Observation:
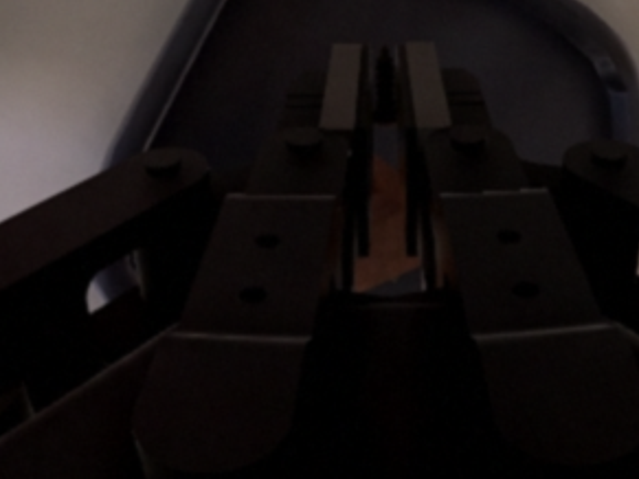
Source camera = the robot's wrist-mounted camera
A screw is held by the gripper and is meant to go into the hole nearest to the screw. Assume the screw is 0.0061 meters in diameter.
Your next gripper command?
Tilt the screw's rear end 15° closer to the camera, pivoting on its leading end. Shift the screw 3.2 mm left and 2.7 mm farther from the camera. Then guide it straight in.
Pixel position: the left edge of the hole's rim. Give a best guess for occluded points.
(352, 184)
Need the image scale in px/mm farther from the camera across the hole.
2.9
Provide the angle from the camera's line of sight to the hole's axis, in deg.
55°
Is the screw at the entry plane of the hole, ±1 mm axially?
No
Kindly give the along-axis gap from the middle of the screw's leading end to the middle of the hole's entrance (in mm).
15.7 mm
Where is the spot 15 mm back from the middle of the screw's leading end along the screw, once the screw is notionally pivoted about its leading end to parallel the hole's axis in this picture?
(385, 50)
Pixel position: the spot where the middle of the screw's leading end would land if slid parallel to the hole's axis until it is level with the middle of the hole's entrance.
(385, 192)
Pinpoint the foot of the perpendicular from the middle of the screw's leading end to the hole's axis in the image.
(368, 115)
